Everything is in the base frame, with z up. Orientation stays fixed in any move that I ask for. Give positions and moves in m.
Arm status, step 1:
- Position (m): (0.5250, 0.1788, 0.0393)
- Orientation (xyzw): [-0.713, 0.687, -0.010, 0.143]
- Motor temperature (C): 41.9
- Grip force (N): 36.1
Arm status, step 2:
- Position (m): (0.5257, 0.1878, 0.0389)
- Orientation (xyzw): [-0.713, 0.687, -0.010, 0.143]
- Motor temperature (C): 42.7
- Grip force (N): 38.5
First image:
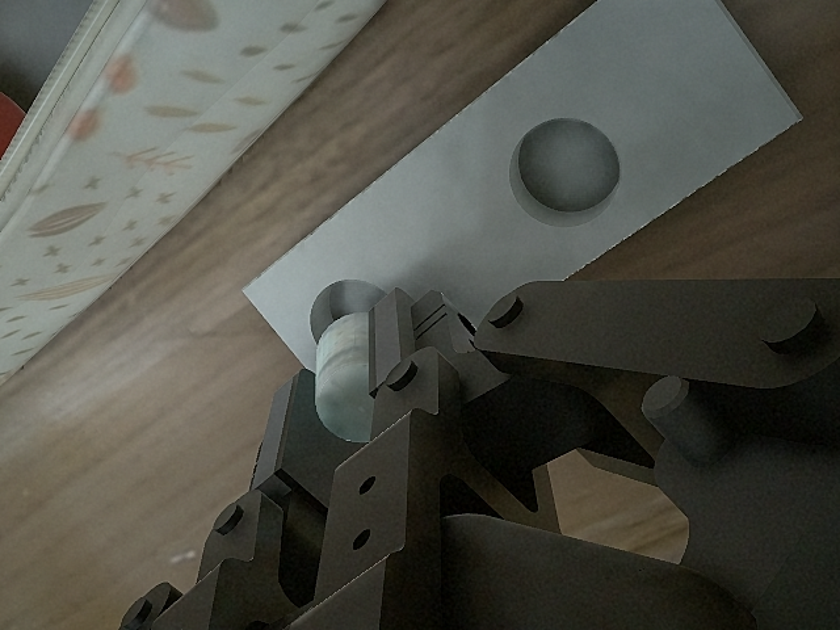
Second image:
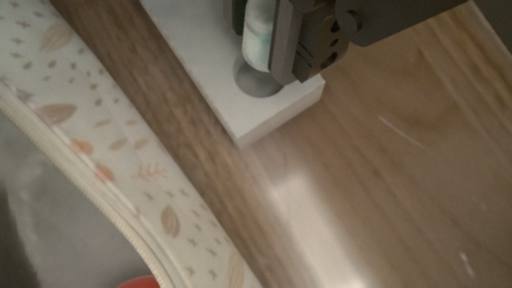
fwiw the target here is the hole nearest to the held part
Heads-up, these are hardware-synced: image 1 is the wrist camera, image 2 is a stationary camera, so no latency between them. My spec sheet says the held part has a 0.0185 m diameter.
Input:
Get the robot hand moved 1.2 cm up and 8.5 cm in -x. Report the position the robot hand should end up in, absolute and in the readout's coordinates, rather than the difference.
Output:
(0.4407, 0.1878, 0.0509)

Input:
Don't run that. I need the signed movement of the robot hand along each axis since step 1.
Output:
(0.0007, 0.0090, -0.0004)
